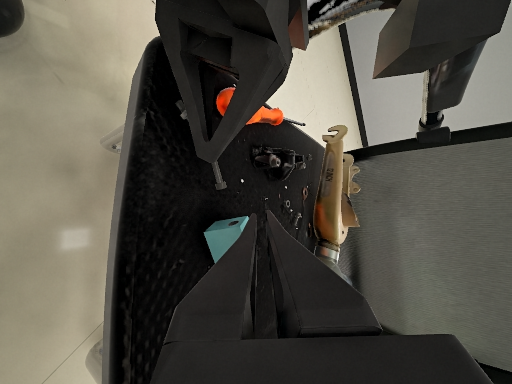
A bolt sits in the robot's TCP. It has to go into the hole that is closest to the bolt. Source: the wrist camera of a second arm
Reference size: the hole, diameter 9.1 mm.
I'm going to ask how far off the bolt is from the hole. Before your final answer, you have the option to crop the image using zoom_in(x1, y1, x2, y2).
zoom_in(180, 130, 290, 240)
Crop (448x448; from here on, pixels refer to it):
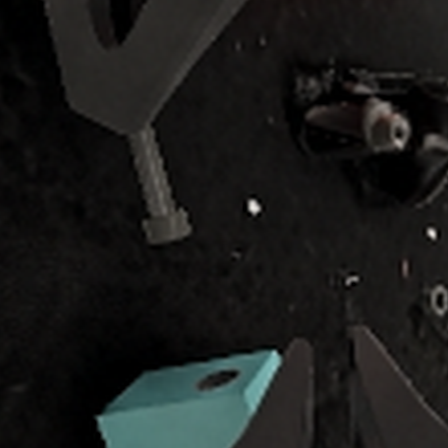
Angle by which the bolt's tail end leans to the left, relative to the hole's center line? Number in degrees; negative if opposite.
-2
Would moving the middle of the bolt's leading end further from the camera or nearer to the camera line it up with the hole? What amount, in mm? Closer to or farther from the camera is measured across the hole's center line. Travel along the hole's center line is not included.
Unclear from this view: probably between 7.0 mm nearer and 4.0 mm further. A closer look or another angle would help.
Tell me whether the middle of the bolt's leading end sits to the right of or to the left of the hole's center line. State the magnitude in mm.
0.4 mm left
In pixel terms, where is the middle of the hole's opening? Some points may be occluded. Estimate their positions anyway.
(217, 379)
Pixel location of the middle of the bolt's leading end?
(170, 240)
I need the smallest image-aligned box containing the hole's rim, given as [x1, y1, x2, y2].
[196, 369, 239, 389]
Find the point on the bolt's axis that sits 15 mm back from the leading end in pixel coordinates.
(149, 165)
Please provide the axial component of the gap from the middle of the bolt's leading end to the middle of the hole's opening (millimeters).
30.4
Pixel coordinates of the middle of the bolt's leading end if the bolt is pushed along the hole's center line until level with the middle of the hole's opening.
(216, 380)
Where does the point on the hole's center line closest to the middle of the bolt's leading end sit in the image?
(172, 239)
